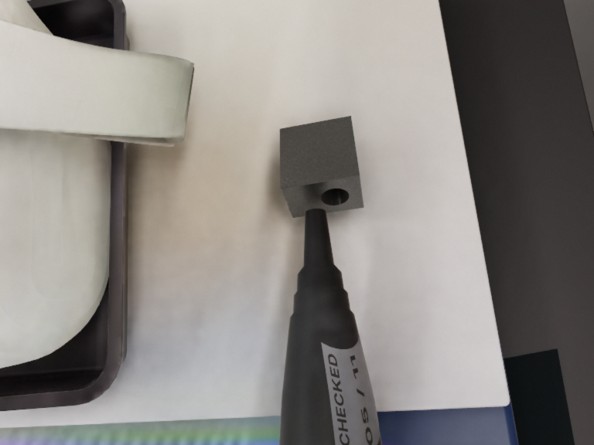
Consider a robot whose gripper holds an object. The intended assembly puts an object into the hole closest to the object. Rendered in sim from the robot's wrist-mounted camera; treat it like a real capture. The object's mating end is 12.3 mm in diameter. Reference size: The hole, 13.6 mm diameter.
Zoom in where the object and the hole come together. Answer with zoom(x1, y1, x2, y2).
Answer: zoom(250, 170, 390, 310)
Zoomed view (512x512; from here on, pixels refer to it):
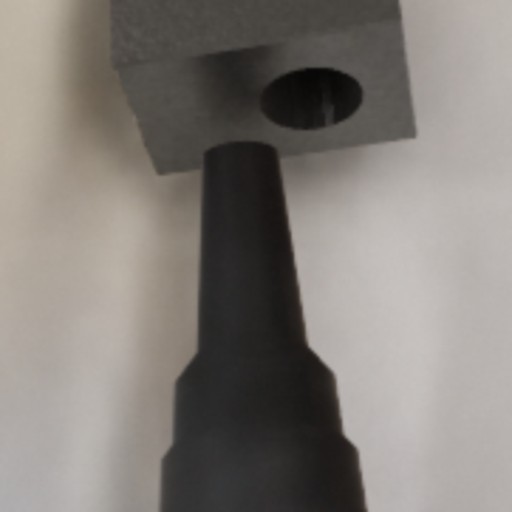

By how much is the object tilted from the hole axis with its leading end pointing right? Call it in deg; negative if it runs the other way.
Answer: 1

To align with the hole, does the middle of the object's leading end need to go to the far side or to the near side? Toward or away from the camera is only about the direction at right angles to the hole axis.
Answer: Near side

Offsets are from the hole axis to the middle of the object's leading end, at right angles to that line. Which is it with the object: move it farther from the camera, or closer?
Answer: Move it closer to the camera, 2.8 mm.

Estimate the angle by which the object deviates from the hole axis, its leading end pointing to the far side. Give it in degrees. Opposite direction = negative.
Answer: -14

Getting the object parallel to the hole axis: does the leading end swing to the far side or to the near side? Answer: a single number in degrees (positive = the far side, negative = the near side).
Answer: 14
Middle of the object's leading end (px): [240, 154]
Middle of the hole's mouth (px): [311, 99]
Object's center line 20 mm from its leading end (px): [249, 303]
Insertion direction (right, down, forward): [-0.03, -0.84, 0.54]
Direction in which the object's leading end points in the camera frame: [-0.04, -0.94, 0.33]
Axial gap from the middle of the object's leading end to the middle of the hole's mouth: 5.9 mm
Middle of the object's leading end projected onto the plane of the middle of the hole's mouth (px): [237, 118]
